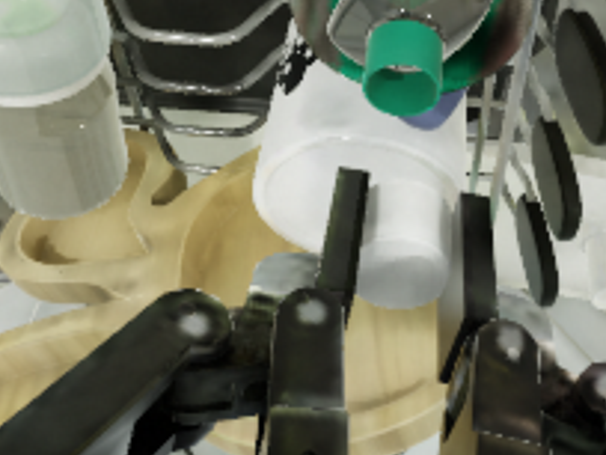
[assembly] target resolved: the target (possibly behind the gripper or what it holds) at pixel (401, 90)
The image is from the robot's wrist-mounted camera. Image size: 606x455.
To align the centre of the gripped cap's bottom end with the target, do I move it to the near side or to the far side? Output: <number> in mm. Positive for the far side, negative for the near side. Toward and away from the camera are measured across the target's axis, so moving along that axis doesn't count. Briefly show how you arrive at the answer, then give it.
Leading end at (400, 216), target at (401, 90)
Gap along the axis ≈ 34.7 mm
Pushed straight on, it lands at (410, 106)
Its miss has a component of 15.4 px to the far side
Scale that way ≈ 2.66 px/mm
Offset = 15.4 / 2.66 = 5.8 mm
Final answer: -5.8
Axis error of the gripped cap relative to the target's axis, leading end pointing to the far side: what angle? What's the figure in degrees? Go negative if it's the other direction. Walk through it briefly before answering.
If it were straight, the gripped cap would be seen about 55° from end-on
It's seen about 45° from end-on
Its rear end leans 55 - 45 = 10° to the near side, so its leading end points to the far side
Final answer: 10
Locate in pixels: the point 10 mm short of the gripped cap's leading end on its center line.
(399, 248)
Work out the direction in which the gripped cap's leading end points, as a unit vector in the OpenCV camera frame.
[-0.01, -0.63, 0.78]
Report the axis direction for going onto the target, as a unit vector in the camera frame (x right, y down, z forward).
[0.04, -0.76, 0.65]
